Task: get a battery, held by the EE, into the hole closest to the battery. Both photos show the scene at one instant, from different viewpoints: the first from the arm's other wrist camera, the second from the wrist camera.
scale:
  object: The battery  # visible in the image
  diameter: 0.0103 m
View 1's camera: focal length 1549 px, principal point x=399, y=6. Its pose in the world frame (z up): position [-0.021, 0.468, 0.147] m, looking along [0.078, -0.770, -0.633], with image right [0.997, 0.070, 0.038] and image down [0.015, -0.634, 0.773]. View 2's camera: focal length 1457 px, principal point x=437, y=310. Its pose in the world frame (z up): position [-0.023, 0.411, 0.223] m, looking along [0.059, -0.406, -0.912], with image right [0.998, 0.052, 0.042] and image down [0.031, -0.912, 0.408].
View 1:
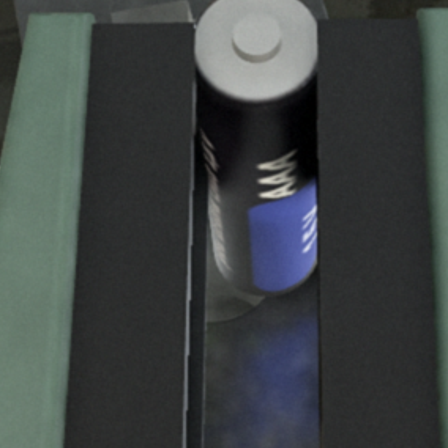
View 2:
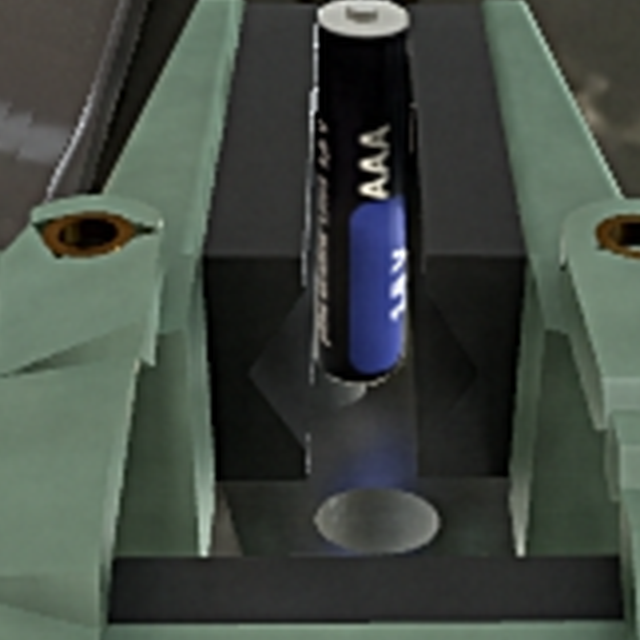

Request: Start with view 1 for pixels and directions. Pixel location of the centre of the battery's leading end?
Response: x=267, y=249

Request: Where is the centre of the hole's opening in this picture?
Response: x=213, y=265

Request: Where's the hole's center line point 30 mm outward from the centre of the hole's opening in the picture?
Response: x=205, y=87

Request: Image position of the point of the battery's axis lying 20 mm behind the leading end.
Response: x=263, y=167

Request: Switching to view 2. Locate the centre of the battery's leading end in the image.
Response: x=359, y=363

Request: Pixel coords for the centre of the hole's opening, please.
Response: x=313, y=385

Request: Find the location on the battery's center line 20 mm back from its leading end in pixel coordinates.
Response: x=361, y=215

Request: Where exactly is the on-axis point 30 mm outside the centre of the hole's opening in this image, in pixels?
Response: x=318, y=141

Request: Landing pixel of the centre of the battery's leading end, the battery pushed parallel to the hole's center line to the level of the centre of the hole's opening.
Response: x=358, y=386

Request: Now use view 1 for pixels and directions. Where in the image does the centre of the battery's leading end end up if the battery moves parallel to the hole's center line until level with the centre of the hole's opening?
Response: x=267, y=265

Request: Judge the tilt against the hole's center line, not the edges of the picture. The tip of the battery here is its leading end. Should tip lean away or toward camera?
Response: toward

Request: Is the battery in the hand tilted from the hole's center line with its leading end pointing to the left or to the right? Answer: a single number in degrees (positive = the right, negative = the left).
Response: +1.5

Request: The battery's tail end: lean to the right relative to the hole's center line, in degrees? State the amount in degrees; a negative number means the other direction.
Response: -1.5
